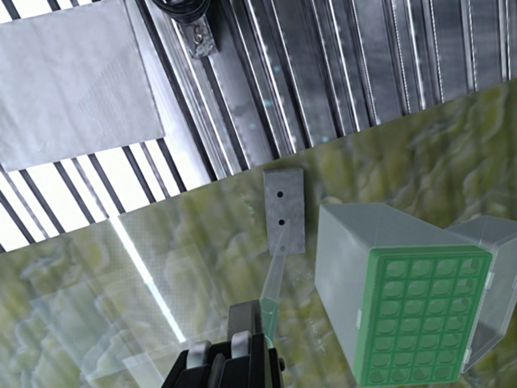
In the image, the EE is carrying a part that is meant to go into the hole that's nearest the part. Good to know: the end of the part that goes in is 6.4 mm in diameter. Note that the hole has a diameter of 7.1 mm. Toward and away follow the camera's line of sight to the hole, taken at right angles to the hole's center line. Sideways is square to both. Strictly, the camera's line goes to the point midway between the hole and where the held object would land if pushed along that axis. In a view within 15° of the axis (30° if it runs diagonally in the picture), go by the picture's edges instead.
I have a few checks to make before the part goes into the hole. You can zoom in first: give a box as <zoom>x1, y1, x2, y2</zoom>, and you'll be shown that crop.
<zoom>230, 170, 330, 270</zoom>
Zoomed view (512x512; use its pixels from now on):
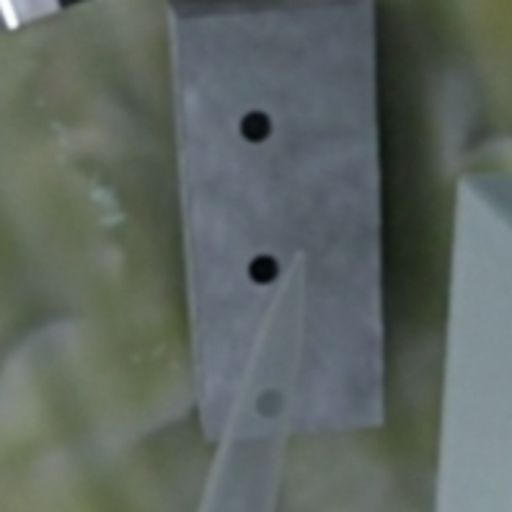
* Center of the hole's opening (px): (263, 269)
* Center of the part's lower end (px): (300, 255)
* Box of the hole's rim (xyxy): [247, 254, 279, 284]
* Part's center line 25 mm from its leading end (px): (287, 305)
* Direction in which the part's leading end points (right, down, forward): [0.23, -0.30, 0.93]
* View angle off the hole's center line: 23 degrees
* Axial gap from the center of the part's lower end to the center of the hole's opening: 0.3 mm
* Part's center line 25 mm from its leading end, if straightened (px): (323, 299)
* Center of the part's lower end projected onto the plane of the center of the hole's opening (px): (299, 254)
